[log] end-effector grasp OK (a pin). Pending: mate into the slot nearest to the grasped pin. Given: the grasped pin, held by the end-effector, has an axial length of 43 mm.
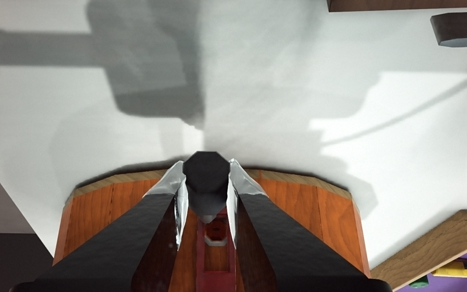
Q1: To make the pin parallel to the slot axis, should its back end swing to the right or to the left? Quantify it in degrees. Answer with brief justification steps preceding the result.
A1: Leading end at (206, 217)
30 mm back along its center line: (206, 186)
If it were straight, that would be at (207, 185)
The difference has a component of 0.7 px to the left
At about 2.68 px/mm, that's 0.7 / 2.68 = 0.3 mm
Its back end leans asin(0.3 / 30) = 1° that way, so its leading end points to the right
Answer: Right, 1 degree

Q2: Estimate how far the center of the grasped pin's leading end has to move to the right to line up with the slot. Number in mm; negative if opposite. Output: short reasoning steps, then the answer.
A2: Leading end at (206, 217), slot at (216, 242)
Gap along the axis ≈ 1.8 mm
Pushed straight in, it lands at (206, 219)
Its miss has a component of 10.2 px to the left
Scale that way ≈ 2.35 px/mm
Offset = 10.2 / 2.35 = 4.3 mm
Answer: 4.3

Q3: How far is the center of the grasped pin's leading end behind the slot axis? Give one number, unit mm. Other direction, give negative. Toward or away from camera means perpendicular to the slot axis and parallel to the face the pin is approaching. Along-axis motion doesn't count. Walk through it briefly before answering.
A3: Leading end at (206, 217), slot at (216, 242)
Gap along the axis ≈ 1.8 mm
Pushed straight in, it lands at (206, 219)
Its miss has a component of 22.7 px away from the viewer
Scale that way ≈ 2.21 px/mm
Offset = 22.7 / 2.21 = 10.3 mm
Answer: 10.3

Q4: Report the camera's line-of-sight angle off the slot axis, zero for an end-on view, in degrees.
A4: 21 degrees

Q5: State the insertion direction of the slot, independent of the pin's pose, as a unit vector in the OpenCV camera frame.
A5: [-0.05, 0.53, 0.84]

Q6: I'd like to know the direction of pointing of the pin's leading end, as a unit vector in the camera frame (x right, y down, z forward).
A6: [-0.04, 0.52, 0.85]
